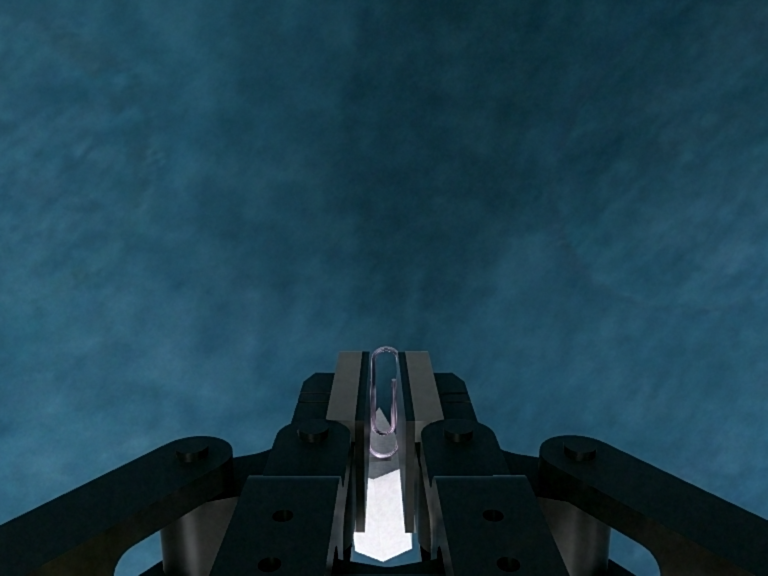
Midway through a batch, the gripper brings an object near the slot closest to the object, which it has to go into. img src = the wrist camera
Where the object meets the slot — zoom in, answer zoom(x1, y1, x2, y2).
zoom(260, 330, 470, 540)
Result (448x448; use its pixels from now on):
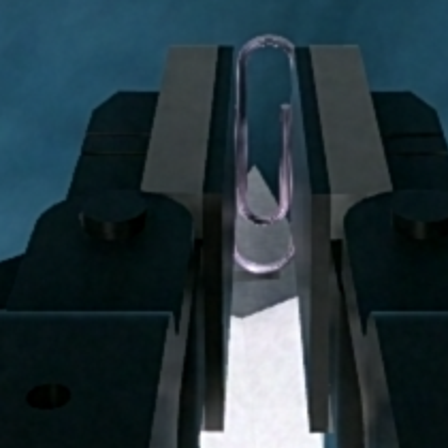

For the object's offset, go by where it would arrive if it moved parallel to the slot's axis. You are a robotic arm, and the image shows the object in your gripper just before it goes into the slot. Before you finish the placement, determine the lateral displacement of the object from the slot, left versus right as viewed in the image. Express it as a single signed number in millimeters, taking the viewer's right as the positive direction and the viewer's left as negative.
+2.1 mm

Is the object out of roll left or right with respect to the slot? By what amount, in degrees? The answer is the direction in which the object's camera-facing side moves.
right, 3.4°

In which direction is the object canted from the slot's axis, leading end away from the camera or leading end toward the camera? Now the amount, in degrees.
away, 0.8°

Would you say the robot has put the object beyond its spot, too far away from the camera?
No

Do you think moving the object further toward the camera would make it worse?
Yes
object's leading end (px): [263, 272]
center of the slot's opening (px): [245, 276]
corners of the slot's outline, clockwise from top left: [208, 272], [283, 268], [282, 279], [207, 283]
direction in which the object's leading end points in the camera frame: [0.00, 0.93, 0.37]
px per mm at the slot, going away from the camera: 5.1
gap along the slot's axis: 3.6 mm
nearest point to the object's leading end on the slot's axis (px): [242, 249]
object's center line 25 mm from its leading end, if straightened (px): [241, 69]
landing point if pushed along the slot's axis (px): [266, 299]
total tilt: 5.4°
